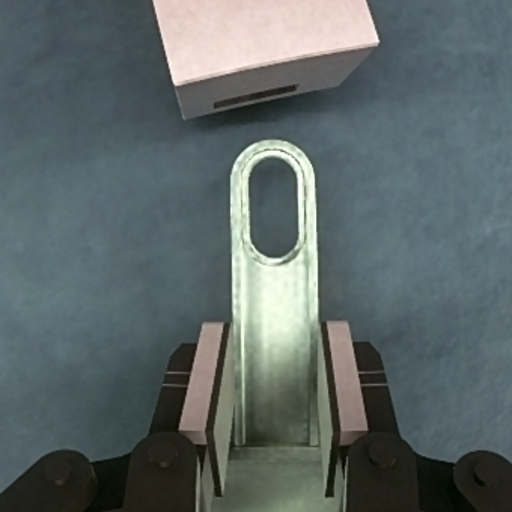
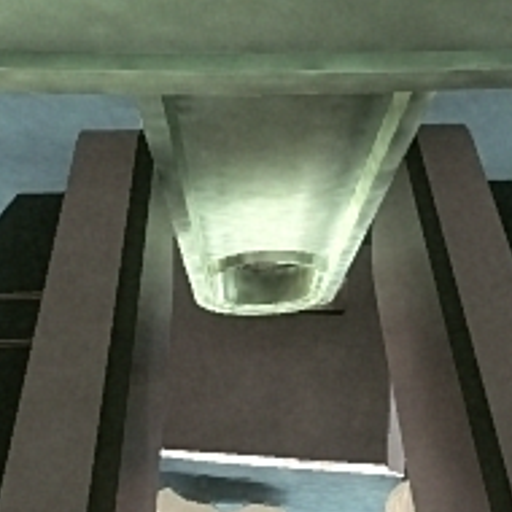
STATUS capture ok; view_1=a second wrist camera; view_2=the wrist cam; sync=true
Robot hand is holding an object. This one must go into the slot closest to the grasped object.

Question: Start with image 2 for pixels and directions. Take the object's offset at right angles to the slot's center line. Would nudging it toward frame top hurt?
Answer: No
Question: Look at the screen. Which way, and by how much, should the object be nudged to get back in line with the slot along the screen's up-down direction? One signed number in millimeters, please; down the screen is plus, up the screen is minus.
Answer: -3.5 mm
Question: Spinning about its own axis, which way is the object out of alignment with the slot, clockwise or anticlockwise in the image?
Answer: It's out anticlockwise.
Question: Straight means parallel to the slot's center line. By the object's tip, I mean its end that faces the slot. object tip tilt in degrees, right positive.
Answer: -12
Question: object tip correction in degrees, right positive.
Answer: 12
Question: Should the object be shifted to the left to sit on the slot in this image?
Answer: No
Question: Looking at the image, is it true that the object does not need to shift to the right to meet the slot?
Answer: No
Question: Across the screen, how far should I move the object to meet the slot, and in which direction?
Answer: 0.6 mm to the right
